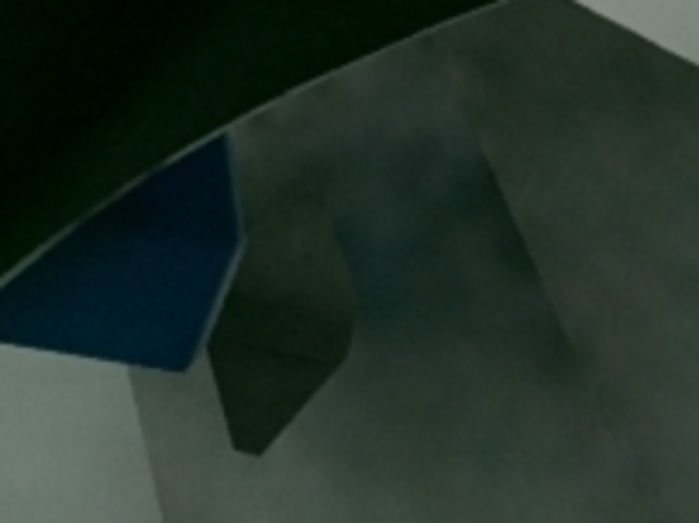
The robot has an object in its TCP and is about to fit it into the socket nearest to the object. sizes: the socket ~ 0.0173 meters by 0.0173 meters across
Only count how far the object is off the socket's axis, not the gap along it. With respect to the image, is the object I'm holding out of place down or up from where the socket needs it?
up

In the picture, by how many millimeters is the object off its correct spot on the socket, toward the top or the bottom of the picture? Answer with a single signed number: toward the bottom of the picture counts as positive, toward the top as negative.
-3.8 mm

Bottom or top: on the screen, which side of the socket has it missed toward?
top

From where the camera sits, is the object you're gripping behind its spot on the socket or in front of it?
Behind

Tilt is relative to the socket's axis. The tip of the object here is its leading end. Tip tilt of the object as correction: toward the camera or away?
As correction, the tip should be tilted 15° away from the camera.

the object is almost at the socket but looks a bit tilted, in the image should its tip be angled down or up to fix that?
its tip should be angled down.

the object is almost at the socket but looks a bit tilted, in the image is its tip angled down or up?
its tip is angled up.

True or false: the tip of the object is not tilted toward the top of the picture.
False
